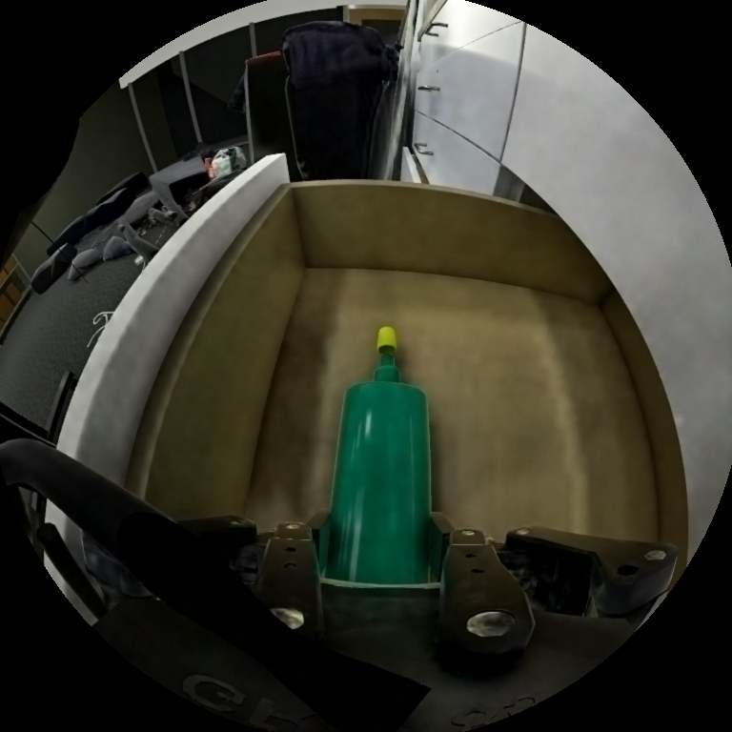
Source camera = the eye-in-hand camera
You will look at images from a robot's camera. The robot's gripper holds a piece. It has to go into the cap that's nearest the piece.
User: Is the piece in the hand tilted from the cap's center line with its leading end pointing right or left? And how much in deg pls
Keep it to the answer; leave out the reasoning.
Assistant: 1° right
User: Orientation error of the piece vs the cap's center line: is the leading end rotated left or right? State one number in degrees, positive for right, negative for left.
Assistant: 1
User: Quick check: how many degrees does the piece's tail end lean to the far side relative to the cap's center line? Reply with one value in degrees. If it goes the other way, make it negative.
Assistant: -7
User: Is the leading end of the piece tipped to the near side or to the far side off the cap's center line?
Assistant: Far side
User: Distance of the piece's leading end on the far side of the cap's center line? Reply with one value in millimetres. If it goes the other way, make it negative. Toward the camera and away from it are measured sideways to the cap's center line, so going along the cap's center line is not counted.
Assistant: 6
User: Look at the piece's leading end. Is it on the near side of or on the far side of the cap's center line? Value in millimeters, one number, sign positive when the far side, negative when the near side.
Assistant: 6
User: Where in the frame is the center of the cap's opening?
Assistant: [386, 349]
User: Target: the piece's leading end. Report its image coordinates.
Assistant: [387, 358]
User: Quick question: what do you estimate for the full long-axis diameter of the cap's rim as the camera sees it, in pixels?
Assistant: 16
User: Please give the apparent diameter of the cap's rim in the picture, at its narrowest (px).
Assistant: 9
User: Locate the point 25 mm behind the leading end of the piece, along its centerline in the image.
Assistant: [386, 392]
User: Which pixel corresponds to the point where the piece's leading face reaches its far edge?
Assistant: [387, 362]
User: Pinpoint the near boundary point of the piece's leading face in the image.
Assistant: [387, 353]
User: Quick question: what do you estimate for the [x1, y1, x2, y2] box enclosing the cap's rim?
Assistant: [378, 345, 394, 354]
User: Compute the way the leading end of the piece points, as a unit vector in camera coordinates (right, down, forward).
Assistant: [0.06, -0.80, 0.60]
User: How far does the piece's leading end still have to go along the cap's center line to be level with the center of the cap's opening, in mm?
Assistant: 2 mm
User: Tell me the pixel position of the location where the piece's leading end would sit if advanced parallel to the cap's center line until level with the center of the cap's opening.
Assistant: [387, 355]
